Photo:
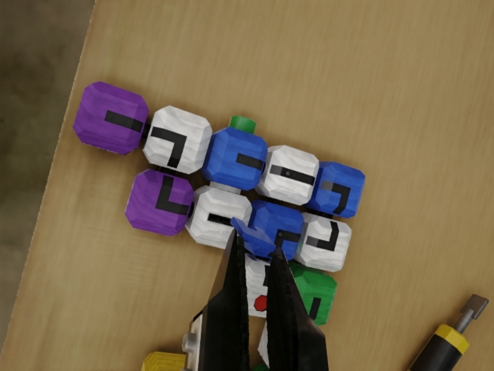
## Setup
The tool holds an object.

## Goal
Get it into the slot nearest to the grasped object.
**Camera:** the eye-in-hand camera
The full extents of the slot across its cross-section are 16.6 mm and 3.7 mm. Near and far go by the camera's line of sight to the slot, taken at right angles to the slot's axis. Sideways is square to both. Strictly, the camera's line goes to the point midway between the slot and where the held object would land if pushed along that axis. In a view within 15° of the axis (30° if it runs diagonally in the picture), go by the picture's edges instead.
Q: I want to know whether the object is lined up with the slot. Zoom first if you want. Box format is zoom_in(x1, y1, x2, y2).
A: zoom_in(160, 170, 260, 270)
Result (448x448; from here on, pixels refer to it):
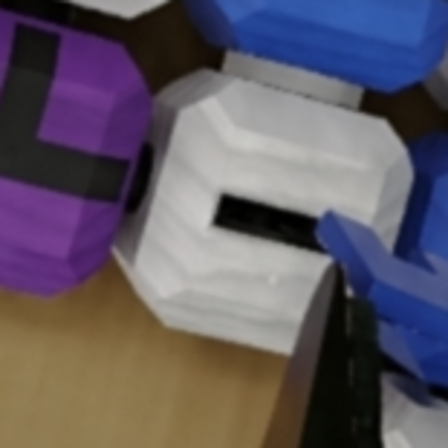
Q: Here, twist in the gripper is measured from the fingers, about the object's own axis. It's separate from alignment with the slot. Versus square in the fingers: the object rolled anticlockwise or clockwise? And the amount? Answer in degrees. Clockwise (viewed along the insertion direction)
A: 8° clockwise
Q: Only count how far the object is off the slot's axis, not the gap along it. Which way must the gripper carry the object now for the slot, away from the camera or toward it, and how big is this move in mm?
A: Toward the camera, 4.3 mm.
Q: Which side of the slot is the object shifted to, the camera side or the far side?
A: The far side, 4.3 mm.
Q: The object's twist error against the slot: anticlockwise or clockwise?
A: The twist error is clockwise.
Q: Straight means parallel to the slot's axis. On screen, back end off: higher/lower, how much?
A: Lower, 11°
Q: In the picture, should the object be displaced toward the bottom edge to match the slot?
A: Yes
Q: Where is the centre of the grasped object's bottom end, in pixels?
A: (381, 240)
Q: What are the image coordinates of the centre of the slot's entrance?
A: (288, 228)
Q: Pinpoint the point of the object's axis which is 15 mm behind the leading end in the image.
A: (421, 296)
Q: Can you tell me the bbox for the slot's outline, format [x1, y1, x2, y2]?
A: [215, 193, 361, 259]
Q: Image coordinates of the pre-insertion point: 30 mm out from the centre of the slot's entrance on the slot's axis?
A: (369, 277)
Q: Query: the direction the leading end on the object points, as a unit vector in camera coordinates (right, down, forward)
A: [-0.26, -0.25, 0.93]
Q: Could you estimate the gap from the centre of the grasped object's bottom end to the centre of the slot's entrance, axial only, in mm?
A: 16.4
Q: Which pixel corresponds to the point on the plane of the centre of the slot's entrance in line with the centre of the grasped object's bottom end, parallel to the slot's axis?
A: (336, 217)
